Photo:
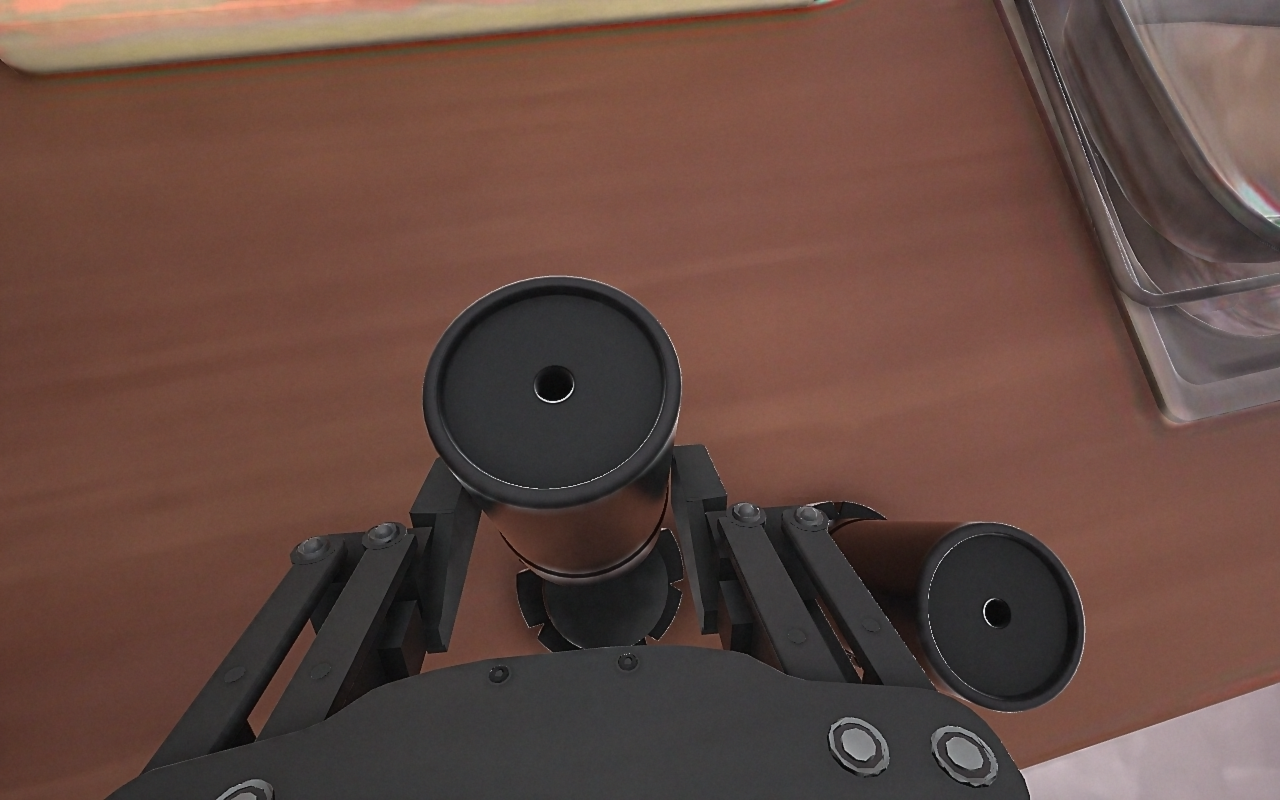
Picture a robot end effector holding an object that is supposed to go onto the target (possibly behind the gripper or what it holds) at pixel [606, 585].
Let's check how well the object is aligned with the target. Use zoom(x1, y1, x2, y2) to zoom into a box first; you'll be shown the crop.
zoom(410, 320, 830, 740)
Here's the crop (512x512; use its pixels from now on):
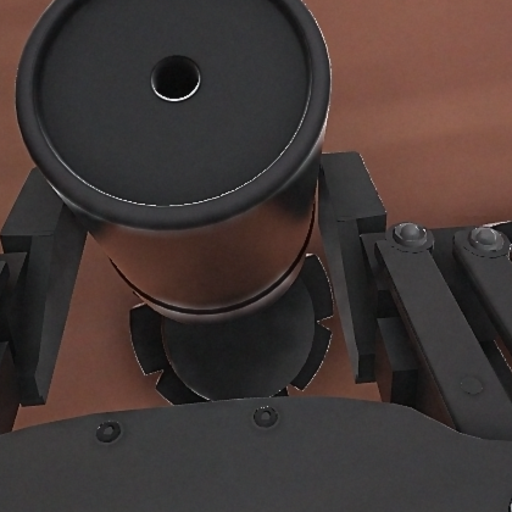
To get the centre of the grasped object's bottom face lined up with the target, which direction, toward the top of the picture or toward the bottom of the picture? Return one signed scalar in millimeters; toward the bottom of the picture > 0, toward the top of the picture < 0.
21.9
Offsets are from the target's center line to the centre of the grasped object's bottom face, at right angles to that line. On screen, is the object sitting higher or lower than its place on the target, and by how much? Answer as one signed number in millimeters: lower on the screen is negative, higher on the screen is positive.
+21.9 mm
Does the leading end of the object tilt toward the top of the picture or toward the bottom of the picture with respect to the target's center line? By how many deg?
13° down
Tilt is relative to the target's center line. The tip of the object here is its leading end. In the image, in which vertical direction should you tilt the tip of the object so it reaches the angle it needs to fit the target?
Up
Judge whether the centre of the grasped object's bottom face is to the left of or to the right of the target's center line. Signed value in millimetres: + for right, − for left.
-6.7
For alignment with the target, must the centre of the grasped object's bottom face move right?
Yes
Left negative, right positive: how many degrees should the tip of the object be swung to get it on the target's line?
-5°
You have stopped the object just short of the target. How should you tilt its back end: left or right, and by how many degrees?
Right, 5°
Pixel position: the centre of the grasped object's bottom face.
(213, 226)
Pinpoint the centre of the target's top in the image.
(240, 324)
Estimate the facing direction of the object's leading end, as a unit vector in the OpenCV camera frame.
[-0.02, 0.43, 0.90]
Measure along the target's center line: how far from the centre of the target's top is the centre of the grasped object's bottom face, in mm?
Unclear from nearly end-on: probably 0 to 14 mm. A side view would help.
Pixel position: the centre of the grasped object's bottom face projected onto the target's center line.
(242, 328)
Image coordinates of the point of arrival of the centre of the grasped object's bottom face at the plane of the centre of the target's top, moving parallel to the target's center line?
(212, 227)
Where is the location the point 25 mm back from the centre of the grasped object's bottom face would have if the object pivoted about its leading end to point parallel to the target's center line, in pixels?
(215, 221)
